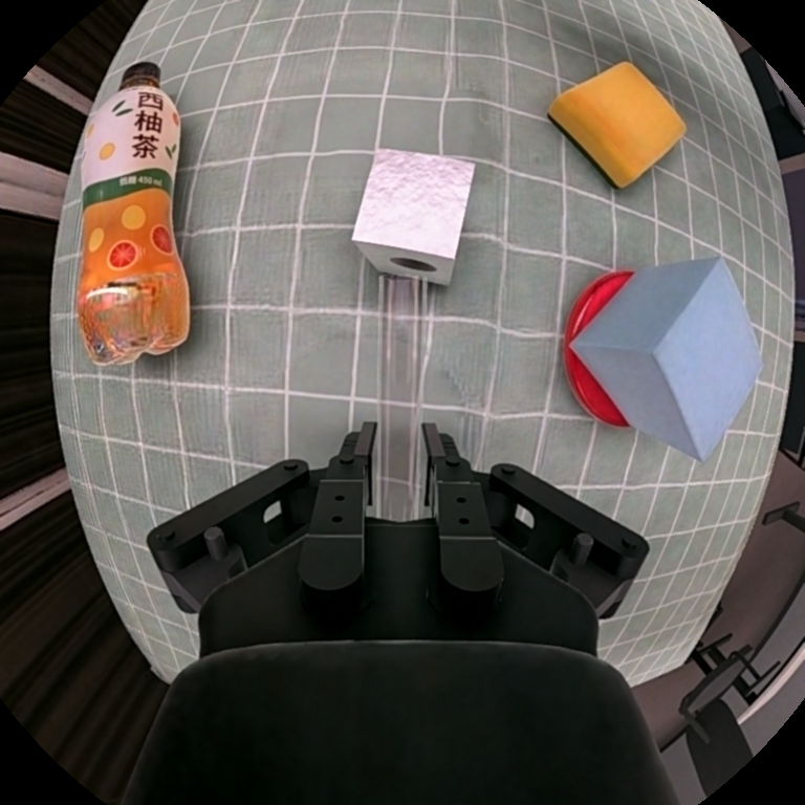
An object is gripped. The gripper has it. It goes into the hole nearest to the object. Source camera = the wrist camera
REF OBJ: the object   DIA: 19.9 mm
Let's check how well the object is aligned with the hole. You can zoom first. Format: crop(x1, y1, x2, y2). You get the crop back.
crop(290, 220, 530, 460)
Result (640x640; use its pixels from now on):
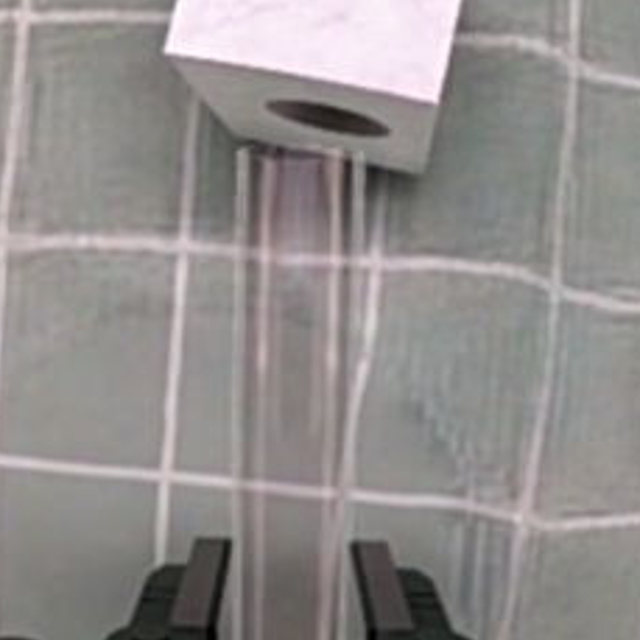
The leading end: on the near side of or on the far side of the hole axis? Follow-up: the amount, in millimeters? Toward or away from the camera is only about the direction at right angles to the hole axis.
Unclear from this view: probably between 8.0 mm to the near side and 2.0 mm to the far side. I'd look again from closer, or from another side.
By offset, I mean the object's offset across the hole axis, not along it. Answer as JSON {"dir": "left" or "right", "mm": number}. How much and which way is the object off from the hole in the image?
{"dir": "left", "mm": 2.9}
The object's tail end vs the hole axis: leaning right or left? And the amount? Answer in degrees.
11° right
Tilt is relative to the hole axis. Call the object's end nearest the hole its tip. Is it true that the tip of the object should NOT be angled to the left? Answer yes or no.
yes
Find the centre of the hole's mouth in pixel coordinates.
[327, 118]
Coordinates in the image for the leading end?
[301, 152]
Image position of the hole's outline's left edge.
[264, 105]
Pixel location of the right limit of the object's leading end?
[364, 154]
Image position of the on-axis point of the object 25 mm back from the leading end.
[297, 307]
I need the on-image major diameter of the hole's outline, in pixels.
129
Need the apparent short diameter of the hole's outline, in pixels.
25
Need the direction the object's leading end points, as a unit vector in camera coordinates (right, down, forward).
[0.03, -0.98, -0.22]
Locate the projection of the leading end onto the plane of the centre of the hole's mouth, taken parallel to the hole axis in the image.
[310, 112]
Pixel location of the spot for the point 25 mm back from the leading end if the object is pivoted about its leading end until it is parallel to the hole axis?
[266, 304]
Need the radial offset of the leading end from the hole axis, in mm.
3.6
